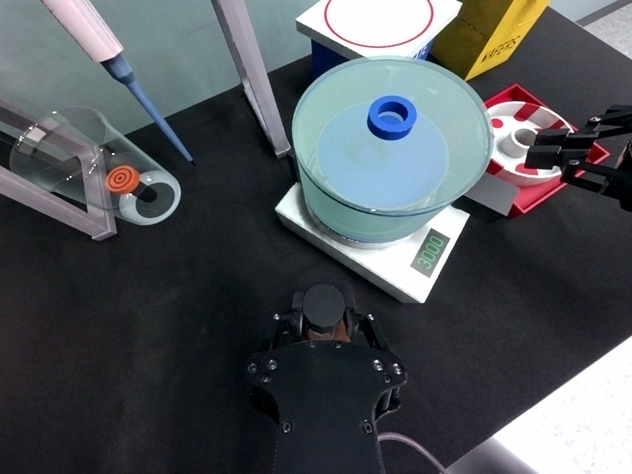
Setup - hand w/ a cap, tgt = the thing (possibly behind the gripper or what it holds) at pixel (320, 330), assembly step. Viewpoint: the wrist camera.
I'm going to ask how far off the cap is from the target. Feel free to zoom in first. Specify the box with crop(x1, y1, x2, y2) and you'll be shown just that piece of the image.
crop(260, 250, 370, 360)
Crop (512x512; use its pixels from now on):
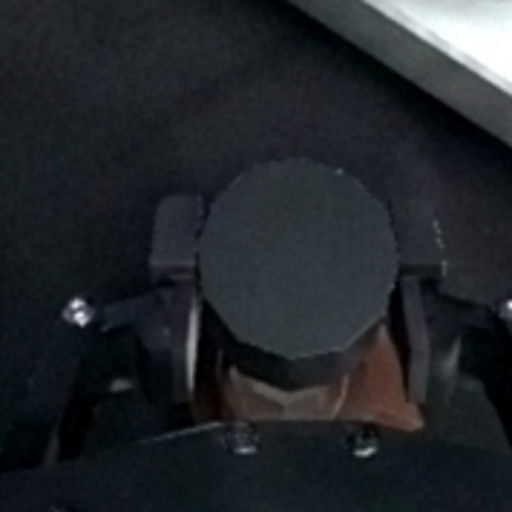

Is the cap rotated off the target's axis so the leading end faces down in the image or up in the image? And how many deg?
Down, 20.5 degrees

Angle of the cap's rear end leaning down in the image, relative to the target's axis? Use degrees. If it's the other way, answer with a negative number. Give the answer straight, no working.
-20.5

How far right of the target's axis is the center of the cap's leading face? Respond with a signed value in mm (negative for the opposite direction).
3

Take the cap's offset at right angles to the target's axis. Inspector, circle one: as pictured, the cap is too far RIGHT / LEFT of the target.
Right

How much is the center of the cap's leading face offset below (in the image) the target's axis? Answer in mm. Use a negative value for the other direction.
-15

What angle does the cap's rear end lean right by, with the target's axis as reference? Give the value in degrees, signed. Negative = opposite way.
2.5

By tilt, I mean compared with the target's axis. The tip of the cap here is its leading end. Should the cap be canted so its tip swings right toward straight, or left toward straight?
Right

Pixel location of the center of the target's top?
x=281, y=373

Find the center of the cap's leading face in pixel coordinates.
x=294, y=294

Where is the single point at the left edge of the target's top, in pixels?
x=218, y=372

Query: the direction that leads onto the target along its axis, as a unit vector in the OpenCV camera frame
[0.05, 0.30, 0.95]

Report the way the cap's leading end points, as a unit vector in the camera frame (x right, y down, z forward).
[0.00, 0.61, 0.79]

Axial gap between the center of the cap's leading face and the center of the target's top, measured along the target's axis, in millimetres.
Unclear from nearly end-on: probably 0 to 19 mm. A side view would settle it.

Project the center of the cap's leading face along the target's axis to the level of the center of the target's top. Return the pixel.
x=295, y=291
